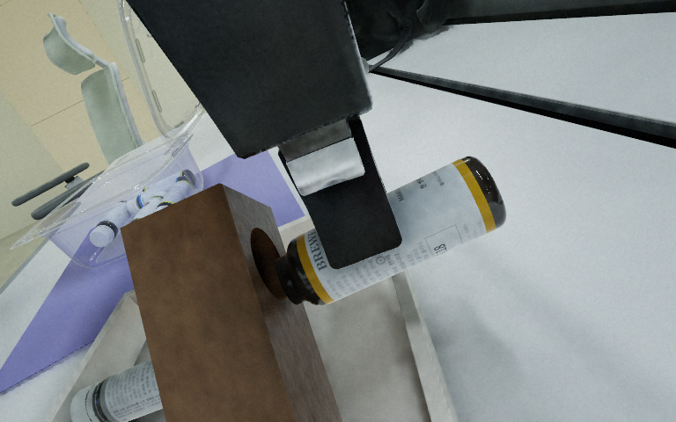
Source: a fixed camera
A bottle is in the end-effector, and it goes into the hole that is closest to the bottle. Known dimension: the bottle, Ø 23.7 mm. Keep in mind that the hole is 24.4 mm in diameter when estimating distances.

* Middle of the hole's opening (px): (270, 263)
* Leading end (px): (288, 281)
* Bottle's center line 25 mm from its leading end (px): (358, 248)
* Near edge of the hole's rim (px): (256, 267)
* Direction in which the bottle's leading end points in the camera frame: [-0.89, 0.43, 0.14]
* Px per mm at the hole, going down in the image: 3.2
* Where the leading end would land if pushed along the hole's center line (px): (281, 283)
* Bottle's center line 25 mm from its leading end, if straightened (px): (359, 252)
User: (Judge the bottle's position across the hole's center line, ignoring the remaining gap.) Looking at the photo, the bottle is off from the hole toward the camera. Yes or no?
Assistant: No
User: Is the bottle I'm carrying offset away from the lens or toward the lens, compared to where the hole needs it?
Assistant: It's offset away from the lens.
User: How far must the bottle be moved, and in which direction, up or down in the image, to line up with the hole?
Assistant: 7 mm up
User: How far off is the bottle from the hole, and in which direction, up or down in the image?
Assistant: 7 mm down
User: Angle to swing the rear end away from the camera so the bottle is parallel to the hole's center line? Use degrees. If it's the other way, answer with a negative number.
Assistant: 0
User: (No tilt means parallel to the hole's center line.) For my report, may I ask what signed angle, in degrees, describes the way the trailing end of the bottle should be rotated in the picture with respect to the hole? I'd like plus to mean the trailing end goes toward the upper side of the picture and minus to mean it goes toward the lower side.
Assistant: -3°
